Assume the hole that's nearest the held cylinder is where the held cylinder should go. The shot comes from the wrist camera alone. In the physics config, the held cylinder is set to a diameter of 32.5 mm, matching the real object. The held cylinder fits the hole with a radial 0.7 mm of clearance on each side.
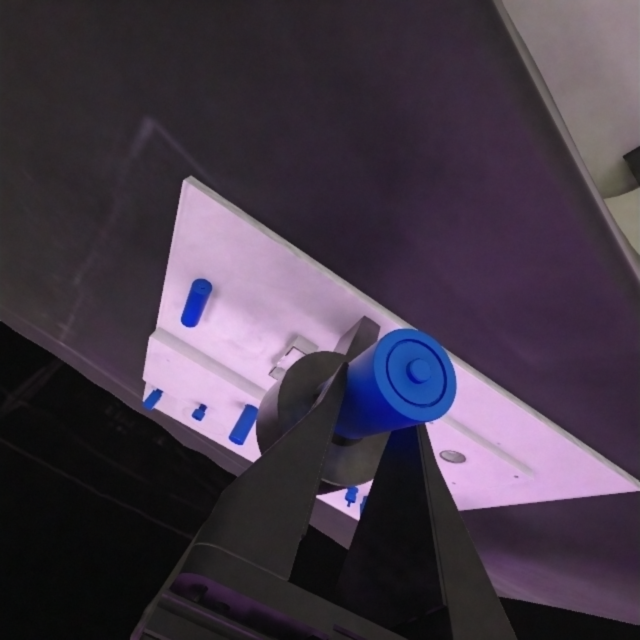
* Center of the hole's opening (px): (341, 411)
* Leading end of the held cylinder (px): (350, 403)
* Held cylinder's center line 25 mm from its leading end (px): (373, 392)
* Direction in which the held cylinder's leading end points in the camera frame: [-0.31, 0.41, 0.86]
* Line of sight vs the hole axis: 36°
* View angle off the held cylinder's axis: 26°
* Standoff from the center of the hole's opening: 7.5 mm
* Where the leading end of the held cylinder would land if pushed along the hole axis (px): (343, 408)

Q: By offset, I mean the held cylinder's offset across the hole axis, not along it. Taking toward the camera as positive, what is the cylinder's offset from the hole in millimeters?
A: -1.7 mm

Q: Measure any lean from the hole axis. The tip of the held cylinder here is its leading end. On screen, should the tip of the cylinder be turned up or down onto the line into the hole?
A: down

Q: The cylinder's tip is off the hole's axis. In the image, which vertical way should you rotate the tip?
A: Down

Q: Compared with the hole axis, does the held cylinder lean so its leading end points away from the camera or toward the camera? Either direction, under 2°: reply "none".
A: Away
